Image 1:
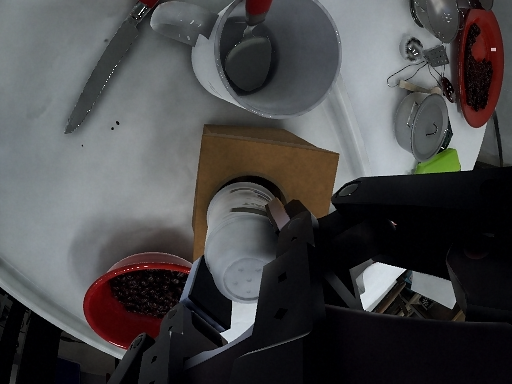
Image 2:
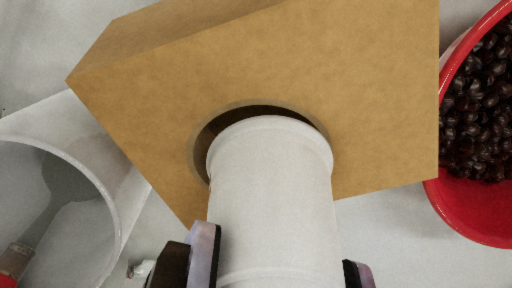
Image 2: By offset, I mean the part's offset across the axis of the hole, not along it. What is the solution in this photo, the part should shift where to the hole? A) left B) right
A

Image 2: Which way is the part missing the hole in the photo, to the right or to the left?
It's missing it to the right.

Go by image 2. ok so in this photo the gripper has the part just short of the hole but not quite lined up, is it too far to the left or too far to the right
too far to the right

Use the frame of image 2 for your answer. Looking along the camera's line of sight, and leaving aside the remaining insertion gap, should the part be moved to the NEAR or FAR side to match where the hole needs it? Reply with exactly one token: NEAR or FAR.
NEAR

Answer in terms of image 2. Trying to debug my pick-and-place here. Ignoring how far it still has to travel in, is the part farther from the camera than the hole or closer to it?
Farther
